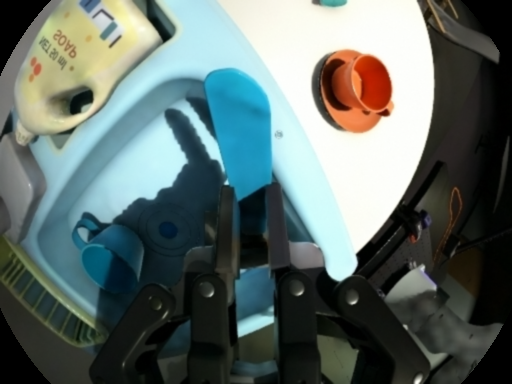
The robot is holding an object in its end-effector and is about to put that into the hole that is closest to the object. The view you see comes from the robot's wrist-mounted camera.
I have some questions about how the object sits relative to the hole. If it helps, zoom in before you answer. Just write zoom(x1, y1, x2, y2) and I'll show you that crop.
zoom(200, 180, 300, 280)
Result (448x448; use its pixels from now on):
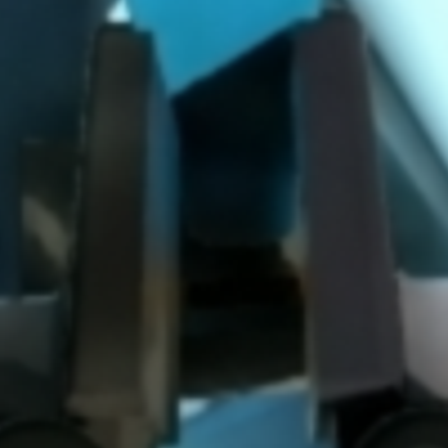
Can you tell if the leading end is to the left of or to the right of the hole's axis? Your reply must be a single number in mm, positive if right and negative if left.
-2.6
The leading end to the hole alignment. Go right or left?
right
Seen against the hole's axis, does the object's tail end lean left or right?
left
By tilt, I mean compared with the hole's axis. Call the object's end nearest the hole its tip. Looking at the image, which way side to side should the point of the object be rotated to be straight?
Left
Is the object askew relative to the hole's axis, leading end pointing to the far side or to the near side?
far side
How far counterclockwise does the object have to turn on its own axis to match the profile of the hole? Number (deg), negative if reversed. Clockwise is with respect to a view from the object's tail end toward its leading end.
5
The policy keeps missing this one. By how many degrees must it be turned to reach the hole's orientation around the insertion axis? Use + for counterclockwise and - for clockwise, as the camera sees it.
5°
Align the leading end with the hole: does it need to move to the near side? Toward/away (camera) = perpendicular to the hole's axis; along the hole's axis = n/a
yes
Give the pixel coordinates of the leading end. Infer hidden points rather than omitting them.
(244, 238)
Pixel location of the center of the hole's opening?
(244, 292)
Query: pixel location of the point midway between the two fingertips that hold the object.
(231, 69)
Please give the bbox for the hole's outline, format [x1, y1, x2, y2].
[184, 274, 304, 309]
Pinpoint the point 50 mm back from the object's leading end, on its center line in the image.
(215, 50)
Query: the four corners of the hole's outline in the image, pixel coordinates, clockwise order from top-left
(184, 281), (299, 274), (304, 301), (187, 309)
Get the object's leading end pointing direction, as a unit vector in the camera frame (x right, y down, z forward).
[0.05, 0.56, 0.83]
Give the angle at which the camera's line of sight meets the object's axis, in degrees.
22°
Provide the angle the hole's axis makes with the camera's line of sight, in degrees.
25°
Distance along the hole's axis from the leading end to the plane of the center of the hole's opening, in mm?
2.4 mm
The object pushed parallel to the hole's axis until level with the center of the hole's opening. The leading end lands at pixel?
(242, 245)
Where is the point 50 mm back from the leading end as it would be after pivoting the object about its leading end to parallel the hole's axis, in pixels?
(314, 14)
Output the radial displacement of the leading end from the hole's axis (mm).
7.7 mm
